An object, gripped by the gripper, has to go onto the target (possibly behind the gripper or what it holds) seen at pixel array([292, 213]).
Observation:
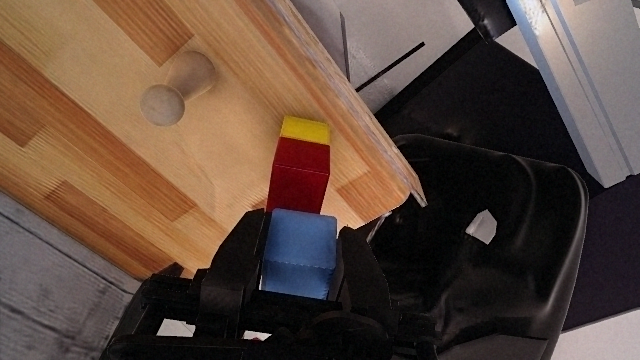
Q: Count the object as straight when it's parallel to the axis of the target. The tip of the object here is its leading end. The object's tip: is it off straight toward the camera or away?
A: Toward, by 7.7°.
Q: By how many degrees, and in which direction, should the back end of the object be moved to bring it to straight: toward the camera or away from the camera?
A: 7.7°, toward the camera
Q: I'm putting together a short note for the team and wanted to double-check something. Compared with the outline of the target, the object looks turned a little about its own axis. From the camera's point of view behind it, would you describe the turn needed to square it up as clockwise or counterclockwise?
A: Clockwise
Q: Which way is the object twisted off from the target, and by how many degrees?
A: Counterclockwise, 2.1°
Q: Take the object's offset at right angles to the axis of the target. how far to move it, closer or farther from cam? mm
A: farther, 7.6 mm
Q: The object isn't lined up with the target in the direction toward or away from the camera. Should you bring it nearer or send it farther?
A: Farther
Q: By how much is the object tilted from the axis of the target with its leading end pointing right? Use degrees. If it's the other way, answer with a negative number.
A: 1.0
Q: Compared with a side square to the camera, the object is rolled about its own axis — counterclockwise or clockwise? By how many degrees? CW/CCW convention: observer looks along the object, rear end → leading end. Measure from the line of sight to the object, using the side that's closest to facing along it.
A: clockwise, 2.5°
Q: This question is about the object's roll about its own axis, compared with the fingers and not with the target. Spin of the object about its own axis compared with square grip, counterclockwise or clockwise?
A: counterclockwise
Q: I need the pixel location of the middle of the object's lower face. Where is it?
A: [301, 231]
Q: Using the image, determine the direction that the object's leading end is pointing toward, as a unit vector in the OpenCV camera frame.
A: [0.05, -0.67, 0.74]
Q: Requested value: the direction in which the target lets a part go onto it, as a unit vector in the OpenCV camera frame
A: [0.02, -0.57, 0.82]
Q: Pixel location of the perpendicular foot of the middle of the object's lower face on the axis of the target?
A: [288, 241]
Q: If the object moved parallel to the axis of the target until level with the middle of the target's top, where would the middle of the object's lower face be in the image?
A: [304, 203]
